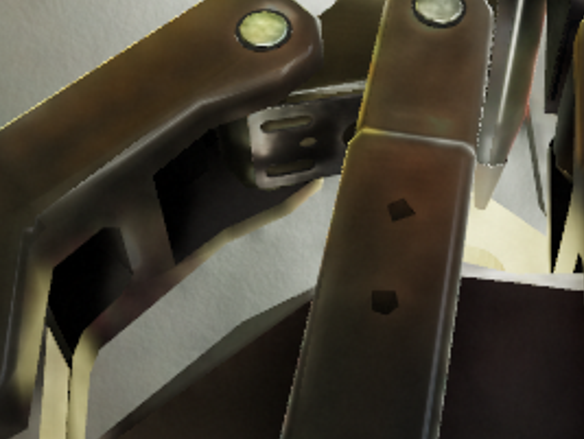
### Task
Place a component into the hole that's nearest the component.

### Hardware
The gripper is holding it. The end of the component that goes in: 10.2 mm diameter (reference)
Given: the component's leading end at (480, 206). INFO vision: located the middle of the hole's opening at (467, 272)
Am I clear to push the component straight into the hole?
No. Swing the component's rear end 11° closer to the camera, pivoting on its leading end. Shift the component 2 mm closer to the camera. Then guide it straight in.
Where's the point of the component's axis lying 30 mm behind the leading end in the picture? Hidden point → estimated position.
(506, 45)
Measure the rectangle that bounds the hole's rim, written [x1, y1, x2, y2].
[428, 245, 506, 302]
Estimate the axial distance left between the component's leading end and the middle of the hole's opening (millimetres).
14 mm
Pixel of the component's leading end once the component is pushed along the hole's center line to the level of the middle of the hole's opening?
(471, 264)
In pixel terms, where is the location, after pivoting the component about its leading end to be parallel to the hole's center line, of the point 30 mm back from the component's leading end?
(501, 62)
